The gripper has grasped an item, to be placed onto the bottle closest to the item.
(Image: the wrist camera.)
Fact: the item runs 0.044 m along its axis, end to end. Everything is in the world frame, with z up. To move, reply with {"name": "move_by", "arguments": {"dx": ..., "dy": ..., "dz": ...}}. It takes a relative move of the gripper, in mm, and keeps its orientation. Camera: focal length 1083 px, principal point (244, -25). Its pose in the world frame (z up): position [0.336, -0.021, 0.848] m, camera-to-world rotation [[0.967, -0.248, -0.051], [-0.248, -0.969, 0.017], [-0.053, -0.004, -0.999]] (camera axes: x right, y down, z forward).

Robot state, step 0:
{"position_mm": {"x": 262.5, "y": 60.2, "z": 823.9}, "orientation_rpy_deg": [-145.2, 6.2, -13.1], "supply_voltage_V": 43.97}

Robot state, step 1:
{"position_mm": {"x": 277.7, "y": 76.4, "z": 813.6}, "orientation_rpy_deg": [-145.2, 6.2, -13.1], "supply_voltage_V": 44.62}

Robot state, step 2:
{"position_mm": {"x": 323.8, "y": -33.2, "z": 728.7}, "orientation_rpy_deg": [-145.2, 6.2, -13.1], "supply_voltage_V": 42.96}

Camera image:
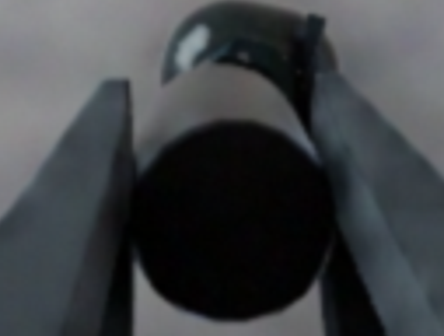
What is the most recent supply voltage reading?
42.96 V
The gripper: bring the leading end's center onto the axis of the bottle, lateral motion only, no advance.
{"name": "move_by", "arguments": {"dx": 2.1, "dy": 2.5, "dz": 0.0}}
